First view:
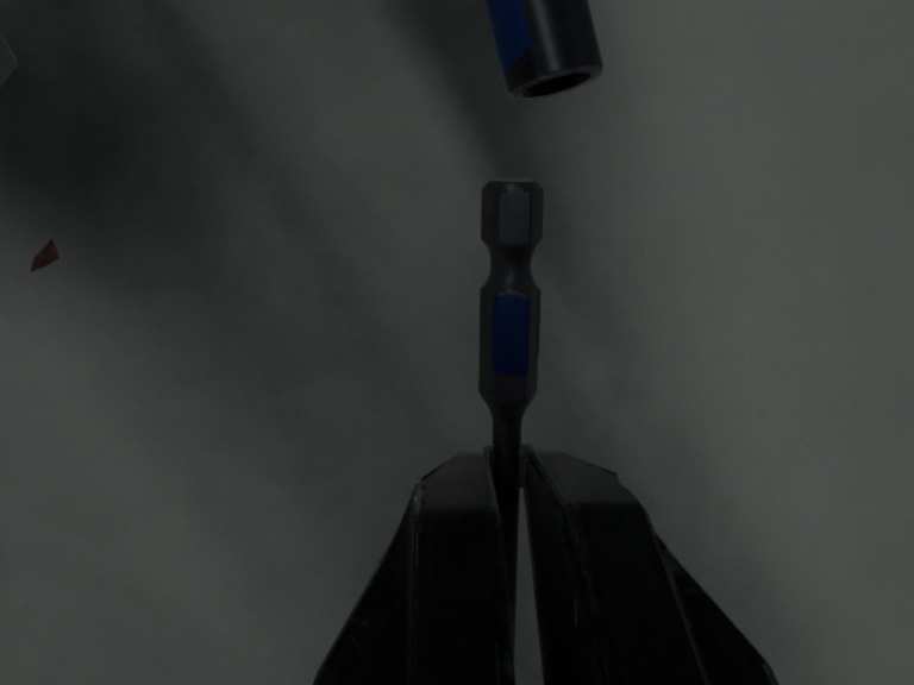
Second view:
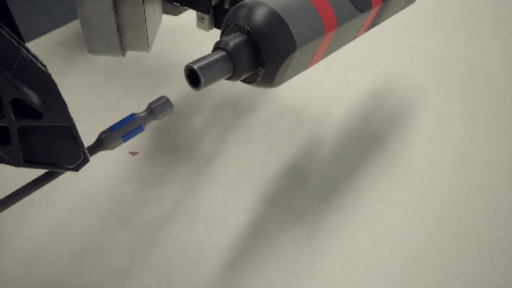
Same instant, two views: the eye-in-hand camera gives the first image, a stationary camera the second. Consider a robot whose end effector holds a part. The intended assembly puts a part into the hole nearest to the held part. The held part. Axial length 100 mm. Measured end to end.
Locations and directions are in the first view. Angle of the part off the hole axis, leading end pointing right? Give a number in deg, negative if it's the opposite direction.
15.5

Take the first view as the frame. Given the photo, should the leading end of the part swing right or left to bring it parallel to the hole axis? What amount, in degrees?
15.5° left

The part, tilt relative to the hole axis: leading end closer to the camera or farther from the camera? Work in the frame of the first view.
Closer

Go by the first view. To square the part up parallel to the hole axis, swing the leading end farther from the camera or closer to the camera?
Farther

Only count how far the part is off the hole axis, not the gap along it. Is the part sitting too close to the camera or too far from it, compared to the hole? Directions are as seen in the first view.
Too far

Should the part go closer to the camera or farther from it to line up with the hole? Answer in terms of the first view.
Closer

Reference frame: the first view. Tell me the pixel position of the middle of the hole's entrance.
[556, 85]

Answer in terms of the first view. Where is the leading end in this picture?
[512, 179]

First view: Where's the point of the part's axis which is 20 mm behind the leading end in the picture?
[508, 348]

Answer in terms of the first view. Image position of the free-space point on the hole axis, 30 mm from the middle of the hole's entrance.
[622, 363]

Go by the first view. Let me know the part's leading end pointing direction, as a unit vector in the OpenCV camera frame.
[0.01, -0.96, -0.27]

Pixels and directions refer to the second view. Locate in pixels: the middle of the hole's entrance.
[193, 78]

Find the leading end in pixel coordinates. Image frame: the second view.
[170, 102]

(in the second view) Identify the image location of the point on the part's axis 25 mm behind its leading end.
[107, 140]

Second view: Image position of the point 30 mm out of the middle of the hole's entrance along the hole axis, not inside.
[116, 115]

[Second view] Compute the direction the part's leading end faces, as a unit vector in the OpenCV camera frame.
[0.78, -0.55, 0.29]

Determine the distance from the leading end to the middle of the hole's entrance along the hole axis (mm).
7.6

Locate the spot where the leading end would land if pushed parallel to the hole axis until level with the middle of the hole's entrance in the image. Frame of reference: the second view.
[186, 93]

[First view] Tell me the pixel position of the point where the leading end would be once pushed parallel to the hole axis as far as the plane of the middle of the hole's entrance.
[496, 113]

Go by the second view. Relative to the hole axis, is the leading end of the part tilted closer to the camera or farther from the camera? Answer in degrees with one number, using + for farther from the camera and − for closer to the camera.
-18.2
